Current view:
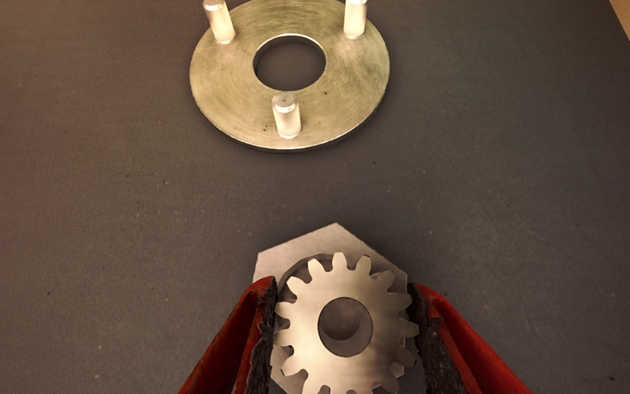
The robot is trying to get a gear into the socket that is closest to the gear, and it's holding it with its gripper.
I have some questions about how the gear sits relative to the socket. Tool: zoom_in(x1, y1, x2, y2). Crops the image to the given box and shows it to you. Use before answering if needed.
zoom_in(200, 164, 430, 394)
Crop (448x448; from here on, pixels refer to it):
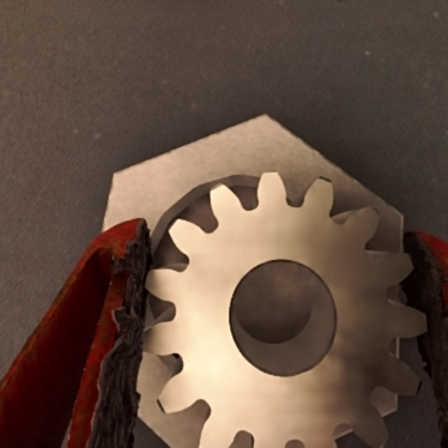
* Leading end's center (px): [272, 299]
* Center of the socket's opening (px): [245, 283]
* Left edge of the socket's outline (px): [137, 283]
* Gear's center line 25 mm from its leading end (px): [282, 316]
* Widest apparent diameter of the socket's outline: 231 px
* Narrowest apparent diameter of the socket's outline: 214 px
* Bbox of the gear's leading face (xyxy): [160, 184, 384, 426]
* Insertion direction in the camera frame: [0.02, 0.35, 0.94]
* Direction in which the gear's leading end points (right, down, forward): [0.02, 0.30, 0.95]
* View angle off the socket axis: 1 degree
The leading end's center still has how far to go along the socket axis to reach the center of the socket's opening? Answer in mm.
Can't tell exactly from nearly end-on: roughly 2 to 16 mm. A look from the side would help.
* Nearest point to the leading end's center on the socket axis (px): [245, 283]
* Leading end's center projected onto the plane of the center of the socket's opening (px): [270, 298]
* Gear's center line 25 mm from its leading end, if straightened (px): [282, 305]
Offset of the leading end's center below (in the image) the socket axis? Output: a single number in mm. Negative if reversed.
2.8
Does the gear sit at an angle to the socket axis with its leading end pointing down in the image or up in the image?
Up
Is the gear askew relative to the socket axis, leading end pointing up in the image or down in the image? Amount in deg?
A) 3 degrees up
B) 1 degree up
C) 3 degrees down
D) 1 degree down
A
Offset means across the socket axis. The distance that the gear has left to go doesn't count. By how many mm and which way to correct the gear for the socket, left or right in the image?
4.9 mm left
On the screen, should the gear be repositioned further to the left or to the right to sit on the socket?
It should be repositioned further to the left.
